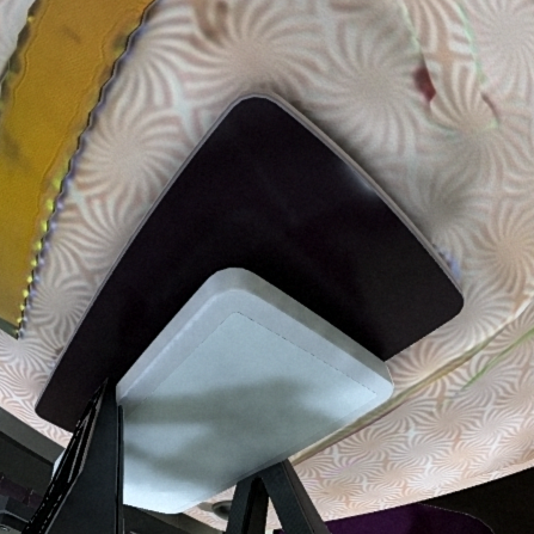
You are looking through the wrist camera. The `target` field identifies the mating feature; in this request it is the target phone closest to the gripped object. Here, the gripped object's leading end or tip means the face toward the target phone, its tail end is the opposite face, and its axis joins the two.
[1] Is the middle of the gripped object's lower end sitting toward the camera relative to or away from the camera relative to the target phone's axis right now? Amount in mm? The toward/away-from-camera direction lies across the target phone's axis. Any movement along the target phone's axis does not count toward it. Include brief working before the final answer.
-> Leading end at [189, 429], target phone at [194, 374]
Gap along the axis ≈ 10.1 mm
Pushed straight on, it lands at [194, 403]
Its miss has a component of 28.3 px away from the camera
Scale that way ≈ 1.96 px/mm
Offset = 28.3 / 1.96 = 14.4 mm
=> 14.4 mm away

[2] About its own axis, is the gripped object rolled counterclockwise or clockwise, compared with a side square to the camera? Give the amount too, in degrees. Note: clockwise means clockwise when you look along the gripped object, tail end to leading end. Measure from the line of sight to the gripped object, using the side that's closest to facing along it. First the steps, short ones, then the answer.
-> Across its leading end, its midline runs from [103, 398] to [259, 452]
Square to the camera, that would run from [98, 427] to [281, 430]
So it's rolled about 33° clockwise
=> 33° clockwise

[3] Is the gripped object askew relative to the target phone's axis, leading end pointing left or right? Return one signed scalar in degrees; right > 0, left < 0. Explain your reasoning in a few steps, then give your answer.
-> Leading end at [189, 429]
10 mm back along its center line: [189, 458]
If it were straight, that would be at [184, 458]
The difference has a component of 5.1 px right
At about 3.42 px/mm, that's 5.1 / 3.42 = 1.5 mm
Its tail end leans asin(1.5 / 10) = 9° that way, so its leading end points left
=> -9

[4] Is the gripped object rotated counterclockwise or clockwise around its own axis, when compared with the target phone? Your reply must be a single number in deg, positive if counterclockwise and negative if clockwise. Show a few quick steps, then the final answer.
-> Across its leading end, its midline runs from [103, 398] to [259, 452]
Matched to the target phone, that would run from [103, 399] to [259, 452]
So it's rolled about 1° clockwise
=> -1

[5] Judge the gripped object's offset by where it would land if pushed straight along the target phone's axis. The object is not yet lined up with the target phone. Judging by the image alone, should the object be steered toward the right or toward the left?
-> Toward the left

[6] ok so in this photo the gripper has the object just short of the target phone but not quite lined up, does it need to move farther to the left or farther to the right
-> farther to the left
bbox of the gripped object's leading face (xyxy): [51, 254, 394, 499]
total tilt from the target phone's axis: 9°
